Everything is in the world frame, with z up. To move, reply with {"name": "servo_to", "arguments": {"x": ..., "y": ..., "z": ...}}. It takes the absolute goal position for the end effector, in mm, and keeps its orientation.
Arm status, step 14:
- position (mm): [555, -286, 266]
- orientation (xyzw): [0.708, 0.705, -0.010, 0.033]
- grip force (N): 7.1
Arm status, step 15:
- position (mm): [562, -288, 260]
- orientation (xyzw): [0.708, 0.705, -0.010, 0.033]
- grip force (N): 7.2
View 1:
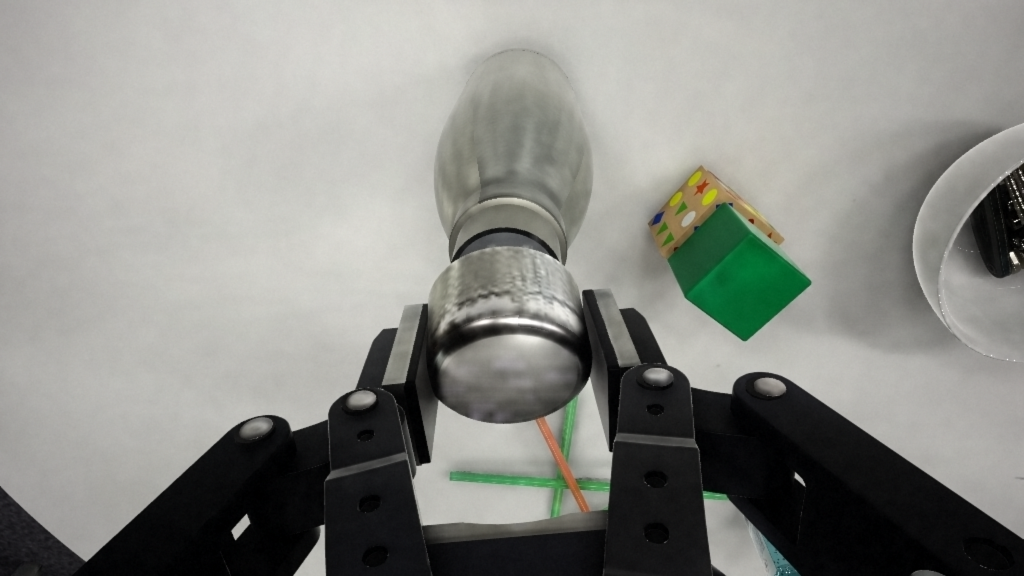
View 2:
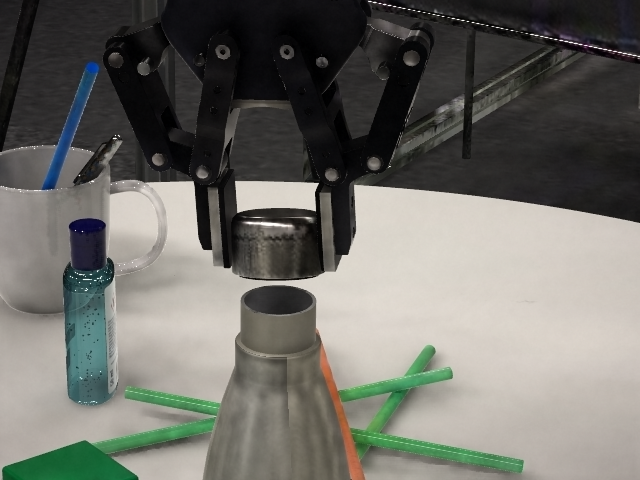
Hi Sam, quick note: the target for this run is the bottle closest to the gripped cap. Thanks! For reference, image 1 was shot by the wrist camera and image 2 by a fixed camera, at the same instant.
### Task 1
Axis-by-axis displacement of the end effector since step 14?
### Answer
[7, -2, -6]
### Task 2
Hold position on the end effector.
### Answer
{"name": "servo_to", "arguments": {"x": 562, "y": -288, "z": 260}}
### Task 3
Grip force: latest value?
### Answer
7.2 N
